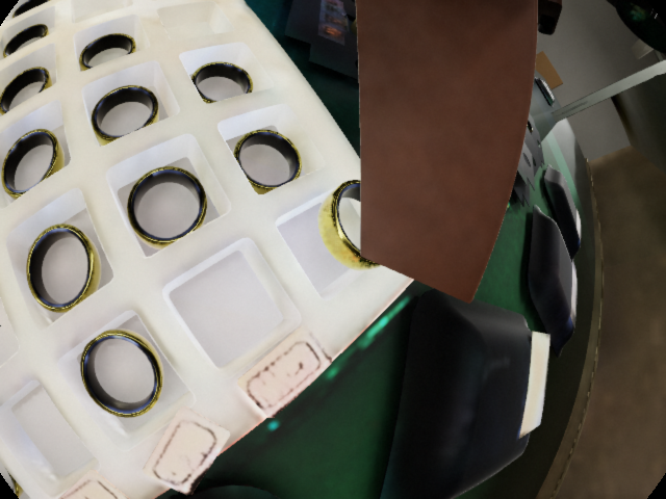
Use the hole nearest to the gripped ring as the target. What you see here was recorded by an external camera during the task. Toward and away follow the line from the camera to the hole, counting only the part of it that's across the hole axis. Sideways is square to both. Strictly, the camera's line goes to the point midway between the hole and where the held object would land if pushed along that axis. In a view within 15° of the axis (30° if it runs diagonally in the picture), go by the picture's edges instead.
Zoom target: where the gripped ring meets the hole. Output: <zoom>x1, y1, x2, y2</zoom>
<zoom>210, 120, 440, 350</zoom>
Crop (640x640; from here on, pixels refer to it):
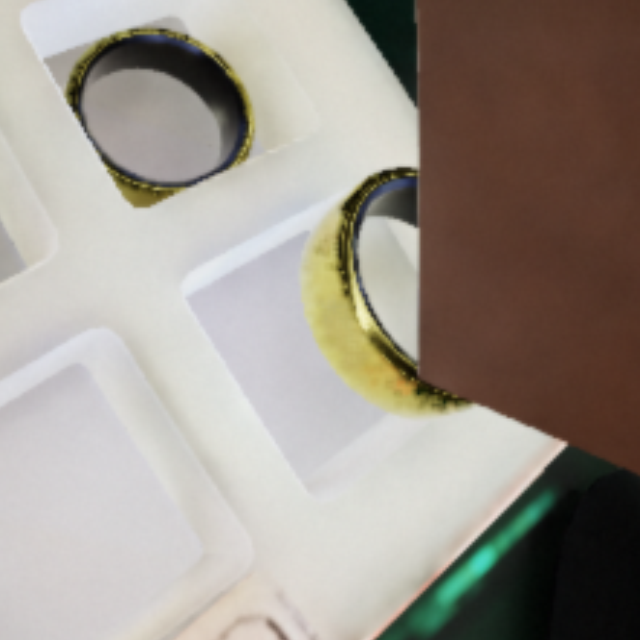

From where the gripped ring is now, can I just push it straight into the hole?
No. Swing the gripped ring's tail end 4° down in the image and 5° closer to the camera, pivoting on its leading end. Then guide it straight in.

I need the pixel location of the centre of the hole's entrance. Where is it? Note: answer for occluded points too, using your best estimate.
[341, 334]

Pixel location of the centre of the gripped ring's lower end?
[402, 305]

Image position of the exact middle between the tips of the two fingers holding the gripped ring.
[613, 367]

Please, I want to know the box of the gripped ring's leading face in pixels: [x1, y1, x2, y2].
[296, 199, 491, 421]

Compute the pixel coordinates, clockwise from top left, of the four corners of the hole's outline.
[175, 283], [360, 184], [477, 376], [319, 509]

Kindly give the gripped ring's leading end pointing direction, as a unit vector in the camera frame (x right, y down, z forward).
[-0.53, 0.31, 0.79]

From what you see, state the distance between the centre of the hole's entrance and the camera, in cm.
8.4 cm

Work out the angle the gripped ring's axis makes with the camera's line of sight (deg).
44

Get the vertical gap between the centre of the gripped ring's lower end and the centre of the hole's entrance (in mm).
11.7

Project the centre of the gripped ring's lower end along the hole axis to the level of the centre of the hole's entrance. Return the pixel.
[342, 334]
